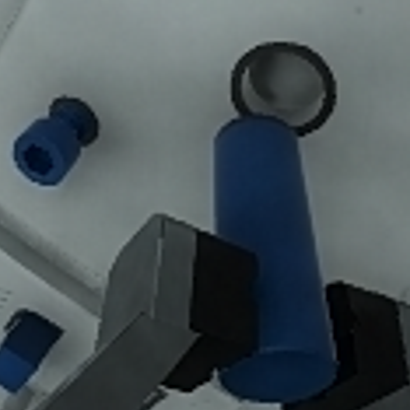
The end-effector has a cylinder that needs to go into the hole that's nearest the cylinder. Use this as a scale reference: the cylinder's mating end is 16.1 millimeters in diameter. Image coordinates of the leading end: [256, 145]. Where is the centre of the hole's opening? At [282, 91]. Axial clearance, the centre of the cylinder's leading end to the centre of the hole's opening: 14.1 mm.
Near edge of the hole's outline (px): [295, 54]
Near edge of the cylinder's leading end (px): [268, 112]
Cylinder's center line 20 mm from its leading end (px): [262, 223]
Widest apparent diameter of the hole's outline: 85 px
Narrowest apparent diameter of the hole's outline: 74 px
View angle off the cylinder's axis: 41°
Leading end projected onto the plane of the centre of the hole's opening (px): [268, 110]
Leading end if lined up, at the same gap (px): [271, 124]
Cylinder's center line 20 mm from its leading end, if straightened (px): [233, 206]
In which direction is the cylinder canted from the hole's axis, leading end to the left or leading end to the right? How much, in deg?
15° left
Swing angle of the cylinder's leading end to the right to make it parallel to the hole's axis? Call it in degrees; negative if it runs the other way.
15
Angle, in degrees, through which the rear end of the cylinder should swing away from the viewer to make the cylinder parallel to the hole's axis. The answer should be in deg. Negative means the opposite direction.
-6
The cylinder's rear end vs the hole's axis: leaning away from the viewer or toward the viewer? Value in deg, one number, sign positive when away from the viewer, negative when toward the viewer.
6
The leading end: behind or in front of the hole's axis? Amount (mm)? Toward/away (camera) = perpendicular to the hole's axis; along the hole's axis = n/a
5.4 mm behind
